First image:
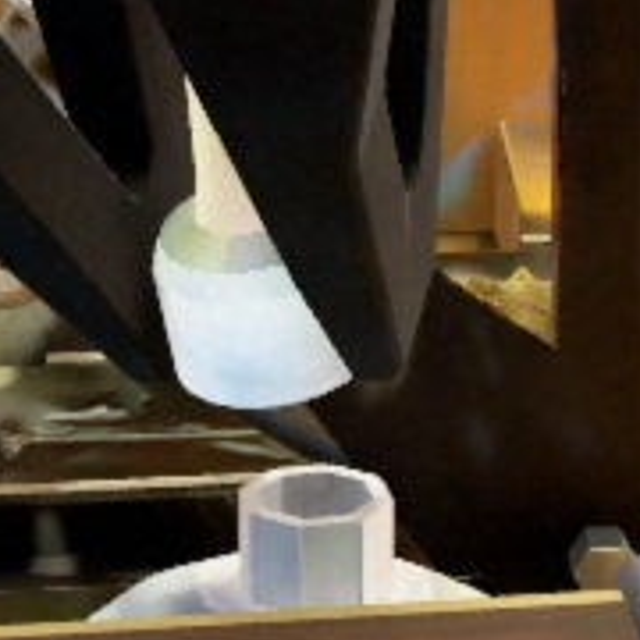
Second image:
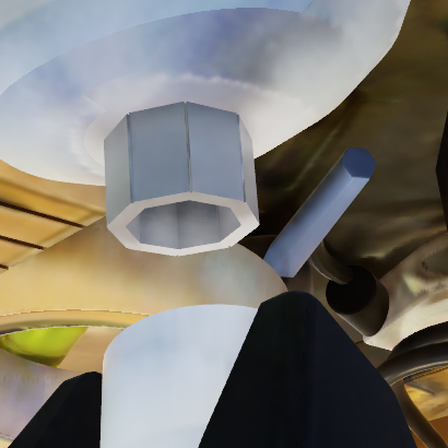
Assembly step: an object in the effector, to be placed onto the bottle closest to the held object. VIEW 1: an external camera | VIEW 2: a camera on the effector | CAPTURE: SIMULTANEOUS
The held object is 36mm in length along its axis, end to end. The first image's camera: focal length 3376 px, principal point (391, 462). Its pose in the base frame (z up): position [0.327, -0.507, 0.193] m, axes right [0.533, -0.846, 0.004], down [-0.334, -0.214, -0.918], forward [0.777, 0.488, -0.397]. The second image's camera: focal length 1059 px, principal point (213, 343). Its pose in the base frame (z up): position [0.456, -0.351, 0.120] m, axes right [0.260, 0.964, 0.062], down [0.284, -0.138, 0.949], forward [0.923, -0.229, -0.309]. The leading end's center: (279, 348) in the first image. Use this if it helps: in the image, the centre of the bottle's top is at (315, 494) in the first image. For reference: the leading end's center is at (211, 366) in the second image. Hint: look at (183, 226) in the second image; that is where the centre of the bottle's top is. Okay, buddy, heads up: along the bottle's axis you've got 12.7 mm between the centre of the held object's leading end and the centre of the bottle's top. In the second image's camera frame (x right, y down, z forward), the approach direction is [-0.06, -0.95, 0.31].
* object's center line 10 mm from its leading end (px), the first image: (255, 239)
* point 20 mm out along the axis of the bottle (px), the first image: (314, 258)
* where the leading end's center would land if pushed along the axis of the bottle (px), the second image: (201, 212)
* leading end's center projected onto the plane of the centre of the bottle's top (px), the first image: (280, 496)
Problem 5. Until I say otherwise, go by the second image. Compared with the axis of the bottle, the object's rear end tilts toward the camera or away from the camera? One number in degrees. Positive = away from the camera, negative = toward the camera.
-15
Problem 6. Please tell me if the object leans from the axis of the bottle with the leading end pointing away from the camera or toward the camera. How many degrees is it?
away, 15 deg
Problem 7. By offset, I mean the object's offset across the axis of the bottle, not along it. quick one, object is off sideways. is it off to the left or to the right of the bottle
to the right
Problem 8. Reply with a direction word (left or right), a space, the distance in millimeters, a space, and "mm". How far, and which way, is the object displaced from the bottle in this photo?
right 2 mm
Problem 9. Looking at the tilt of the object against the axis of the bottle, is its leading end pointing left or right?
right
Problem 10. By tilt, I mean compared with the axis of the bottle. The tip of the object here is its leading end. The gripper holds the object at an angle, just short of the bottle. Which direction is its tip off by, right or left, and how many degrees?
Right, 2 degrees
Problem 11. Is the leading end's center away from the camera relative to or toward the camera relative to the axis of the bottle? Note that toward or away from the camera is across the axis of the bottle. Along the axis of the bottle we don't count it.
toward
